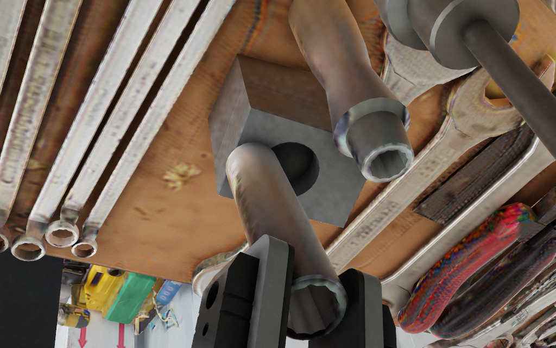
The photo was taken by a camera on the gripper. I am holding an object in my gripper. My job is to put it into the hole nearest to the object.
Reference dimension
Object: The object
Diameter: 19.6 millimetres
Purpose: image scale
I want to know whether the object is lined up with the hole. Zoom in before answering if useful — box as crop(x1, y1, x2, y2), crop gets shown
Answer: crop(180, 80, 390, 290)
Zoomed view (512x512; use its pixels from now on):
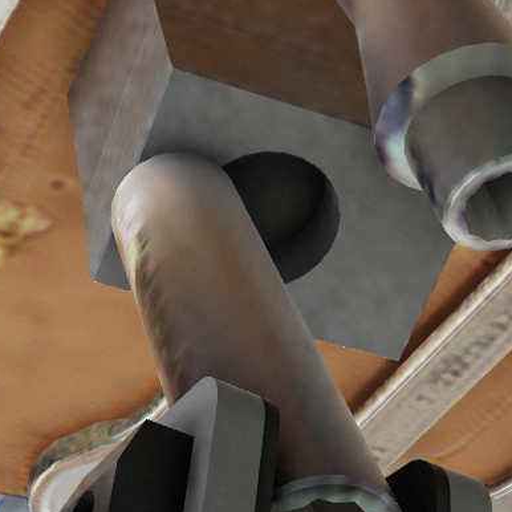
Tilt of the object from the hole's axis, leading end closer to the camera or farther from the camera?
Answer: Farther
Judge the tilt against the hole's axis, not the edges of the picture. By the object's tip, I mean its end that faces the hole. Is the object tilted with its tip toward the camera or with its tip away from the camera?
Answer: It's tilted 3.2° with its tip away from the camera.
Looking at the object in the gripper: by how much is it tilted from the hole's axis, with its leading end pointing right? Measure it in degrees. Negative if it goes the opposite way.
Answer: -4.3
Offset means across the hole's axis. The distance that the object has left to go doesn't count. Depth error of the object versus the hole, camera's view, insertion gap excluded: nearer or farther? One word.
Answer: nearer
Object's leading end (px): [175, 213]
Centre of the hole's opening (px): [265, 221]
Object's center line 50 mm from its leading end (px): [240, 370]
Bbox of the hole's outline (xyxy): [188, 151, 340, 288]
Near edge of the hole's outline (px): [247, 154]
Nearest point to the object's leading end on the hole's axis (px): [266, 225]
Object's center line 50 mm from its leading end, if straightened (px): [215, 399]
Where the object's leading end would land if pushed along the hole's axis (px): [174, 208]
